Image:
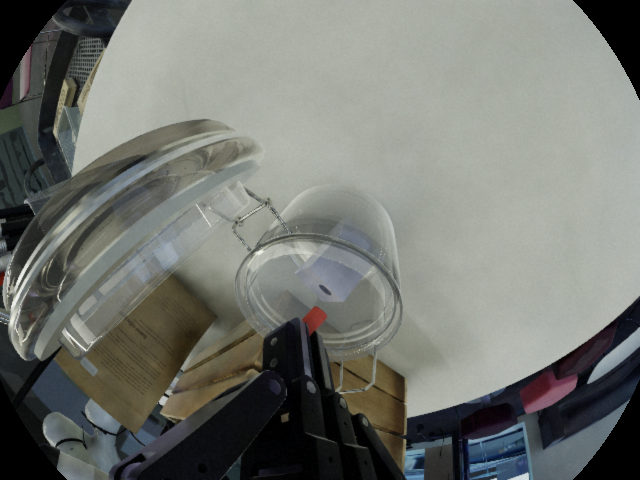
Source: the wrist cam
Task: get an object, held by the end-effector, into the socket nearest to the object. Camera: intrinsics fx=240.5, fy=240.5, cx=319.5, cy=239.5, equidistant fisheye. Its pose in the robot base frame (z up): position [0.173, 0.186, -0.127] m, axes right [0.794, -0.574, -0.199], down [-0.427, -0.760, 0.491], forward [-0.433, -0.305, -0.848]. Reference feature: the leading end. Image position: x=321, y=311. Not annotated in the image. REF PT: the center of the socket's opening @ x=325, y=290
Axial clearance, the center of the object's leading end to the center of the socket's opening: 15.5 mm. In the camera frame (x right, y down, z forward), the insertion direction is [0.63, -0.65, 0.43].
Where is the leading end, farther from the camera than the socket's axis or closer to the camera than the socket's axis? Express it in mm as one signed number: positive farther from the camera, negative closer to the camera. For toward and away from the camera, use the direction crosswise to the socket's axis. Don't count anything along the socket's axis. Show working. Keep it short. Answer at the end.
Leading end at x=321, y=311, socket at x=325, y=290
Gap along the axis ≈ 15.5 mm
Pushed straight in, it lands at x=338, y=290
Its miss has a component of 8.1 px closer to the camera
Scale that way ≈ 0.52 px/mm
Offset = 8.1 / 0.52 = 15.6 mm
Answer: -15.6
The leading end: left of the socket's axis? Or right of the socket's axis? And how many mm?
6.4 mm right
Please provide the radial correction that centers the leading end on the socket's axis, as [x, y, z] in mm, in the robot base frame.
[-13.3, -2.4, -9.8]
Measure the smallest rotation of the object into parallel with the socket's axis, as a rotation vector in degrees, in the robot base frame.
[0, 0, 0]
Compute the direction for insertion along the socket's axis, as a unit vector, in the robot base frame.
[0.59, 0.00, -0.81]
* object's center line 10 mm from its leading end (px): x=309, y=324
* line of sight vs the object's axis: 78 degrees
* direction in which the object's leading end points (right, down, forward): [0.64, -0.65, 0.42]
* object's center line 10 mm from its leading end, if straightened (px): x=309, y=324
